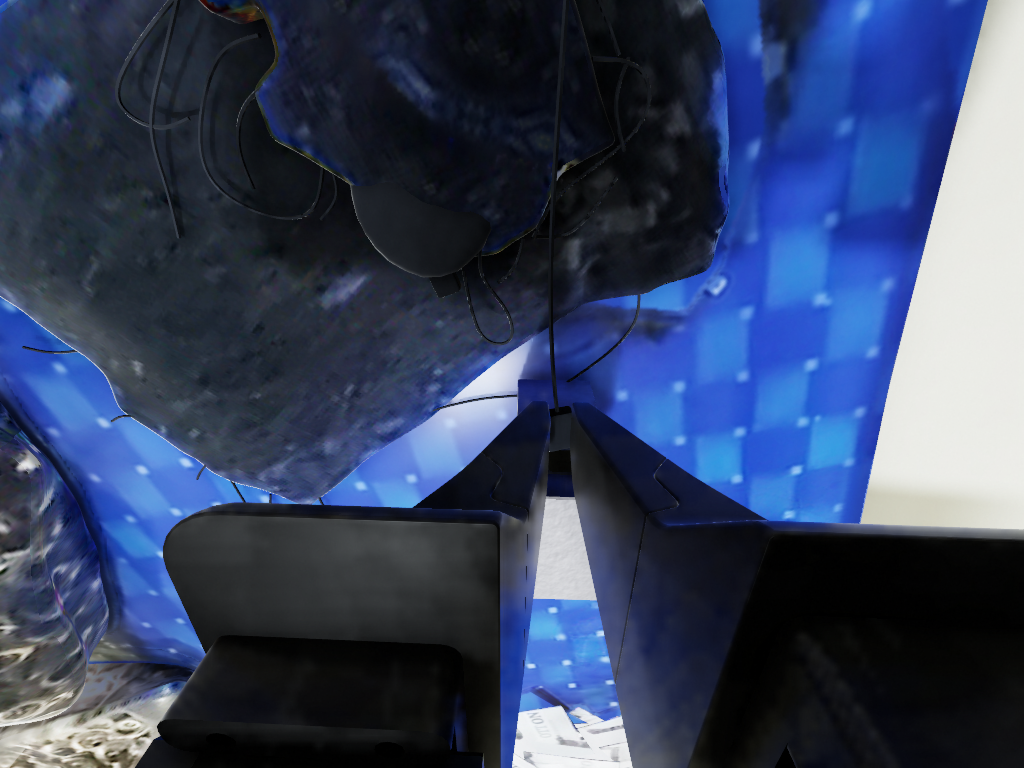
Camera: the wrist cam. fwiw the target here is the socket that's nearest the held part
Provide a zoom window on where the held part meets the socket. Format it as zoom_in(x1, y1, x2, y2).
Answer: zoom_in(470, 310, 640, 480)
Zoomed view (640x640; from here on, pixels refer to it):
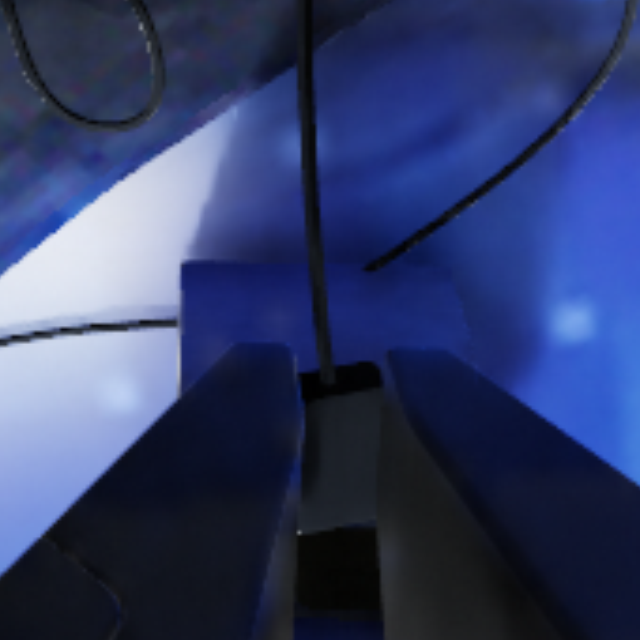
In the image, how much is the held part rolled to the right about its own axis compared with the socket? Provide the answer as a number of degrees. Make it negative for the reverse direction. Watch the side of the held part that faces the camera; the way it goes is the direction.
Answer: 21
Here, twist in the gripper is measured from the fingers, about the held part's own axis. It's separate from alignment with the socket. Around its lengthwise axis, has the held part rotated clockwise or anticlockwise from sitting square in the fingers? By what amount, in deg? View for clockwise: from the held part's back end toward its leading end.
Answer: 22° anticlockwise
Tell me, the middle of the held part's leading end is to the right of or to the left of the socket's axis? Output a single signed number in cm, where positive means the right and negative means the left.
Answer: -0.35
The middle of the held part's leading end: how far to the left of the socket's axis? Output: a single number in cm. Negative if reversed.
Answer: 0.35
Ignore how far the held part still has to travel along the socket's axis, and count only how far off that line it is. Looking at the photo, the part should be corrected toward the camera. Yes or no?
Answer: No
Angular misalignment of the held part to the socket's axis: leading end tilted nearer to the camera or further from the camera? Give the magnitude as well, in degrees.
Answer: 1° nearer
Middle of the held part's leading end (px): x=332, y=516
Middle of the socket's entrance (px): x=378, y=567
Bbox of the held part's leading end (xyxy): [275, 493, 388, 540]
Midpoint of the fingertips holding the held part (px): x=317, y=418
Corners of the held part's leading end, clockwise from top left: x=275, y=513, x=367, y=493, x=388, y=519, x=294, y=540
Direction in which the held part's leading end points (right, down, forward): [-0.01, 0.88, 0.47]
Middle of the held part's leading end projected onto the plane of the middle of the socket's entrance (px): x=327, y=577
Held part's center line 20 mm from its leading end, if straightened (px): x=352, y=258
